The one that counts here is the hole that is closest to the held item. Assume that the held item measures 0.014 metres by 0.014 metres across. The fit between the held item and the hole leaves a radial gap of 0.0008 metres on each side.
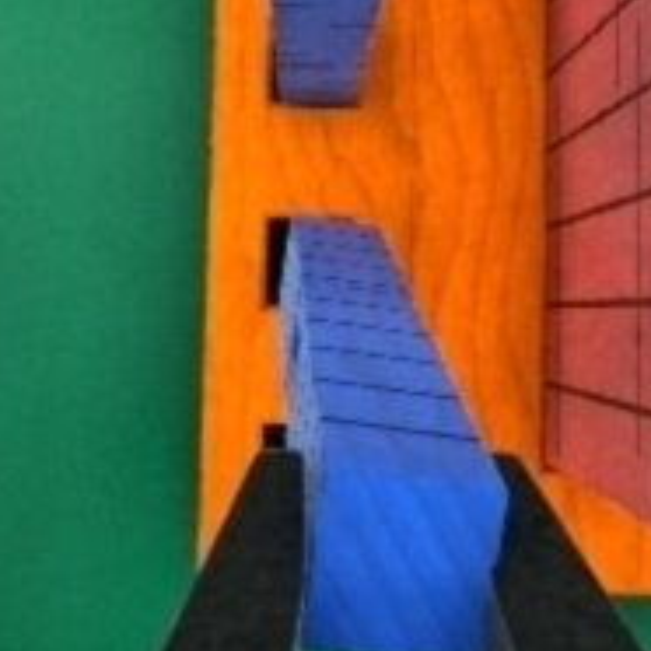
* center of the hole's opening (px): [310, 261]
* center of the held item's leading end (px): [329, 263]
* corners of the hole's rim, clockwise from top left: [264, 214], [357, 215], [355, 309], [262, 307]
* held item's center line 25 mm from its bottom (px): [336, 292]
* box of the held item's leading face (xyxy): [279, 213, 380, 313]
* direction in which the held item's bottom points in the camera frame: [-0.06, -0.04, 1.00]
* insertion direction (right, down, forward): [-0.03, 0.15, 0.99]
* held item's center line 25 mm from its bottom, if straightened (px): [333, 258]
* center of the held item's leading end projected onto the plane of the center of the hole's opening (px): [326, 268]
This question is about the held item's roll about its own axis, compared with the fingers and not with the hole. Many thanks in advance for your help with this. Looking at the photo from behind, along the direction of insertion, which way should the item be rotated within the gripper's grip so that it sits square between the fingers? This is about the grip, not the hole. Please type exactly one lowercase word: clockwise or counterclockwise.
counterclockwise
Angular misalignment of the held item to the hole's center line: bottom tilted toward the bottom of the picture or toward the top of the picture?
up
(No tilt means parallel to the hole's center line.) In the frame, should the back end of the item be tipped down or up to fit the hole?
up
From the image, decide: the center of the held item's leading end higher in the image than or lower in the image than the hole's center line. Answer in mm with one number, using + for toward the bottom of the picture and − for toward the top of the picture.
1
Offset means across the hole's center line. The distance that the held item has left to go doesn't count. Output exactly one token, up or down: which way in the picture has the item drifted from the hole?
down
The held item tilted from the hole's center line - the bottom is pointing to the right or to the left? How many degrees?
1° left
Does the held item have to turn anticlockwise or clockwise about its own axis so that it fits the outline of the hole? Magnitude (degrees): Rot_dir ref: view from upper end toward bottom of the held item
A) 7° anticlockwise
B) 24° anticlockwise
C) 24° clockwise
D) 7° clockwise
A
